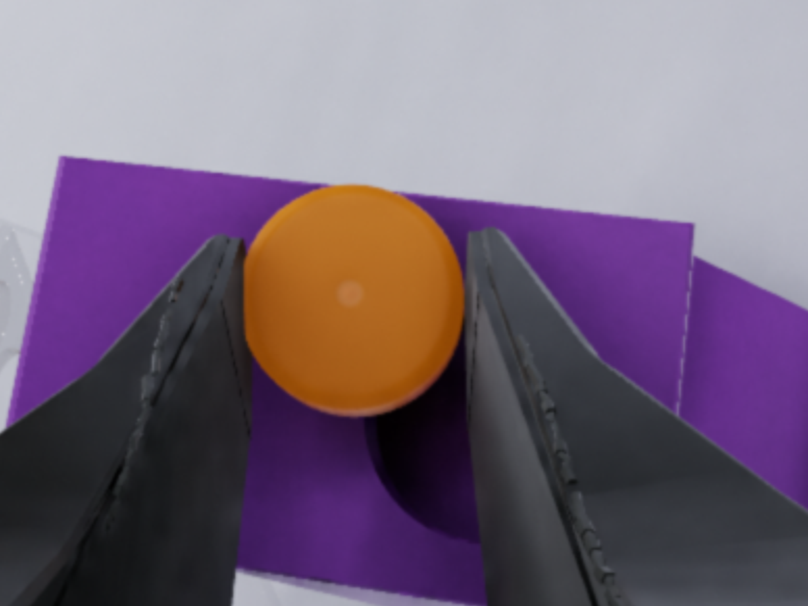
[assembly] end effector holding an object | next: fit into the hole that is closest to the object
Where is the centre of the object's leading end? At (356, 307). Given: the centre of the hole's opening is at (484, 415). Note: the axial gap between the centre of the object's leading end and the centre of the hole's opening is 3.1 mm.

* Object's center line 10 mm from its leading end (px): (350, 294)
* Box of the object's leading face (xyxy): [248, 201, 463, 416]
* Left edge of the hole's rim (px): (363, 417)
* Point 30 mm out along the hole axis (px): (439, 388)
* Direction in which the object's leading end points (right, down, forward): [0.03, 0.25, 0.97]
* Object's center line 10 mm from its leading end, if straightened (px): (334, 292)
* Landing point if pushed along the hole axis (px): (362, 311)

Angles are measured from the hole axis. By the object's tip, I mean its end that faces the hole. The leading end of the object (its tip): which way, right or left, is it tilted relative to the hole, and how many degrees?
Left, 8°

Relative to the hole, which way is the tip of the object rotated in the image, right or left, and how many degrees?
Left, 8 degrees

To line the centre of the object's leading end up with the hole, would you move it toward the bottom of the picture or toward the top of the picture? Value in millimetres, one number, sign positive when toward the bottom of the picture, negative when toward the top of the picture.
10

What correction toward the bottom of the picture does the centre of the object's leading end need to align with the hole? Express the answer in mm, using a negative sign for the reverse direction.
10
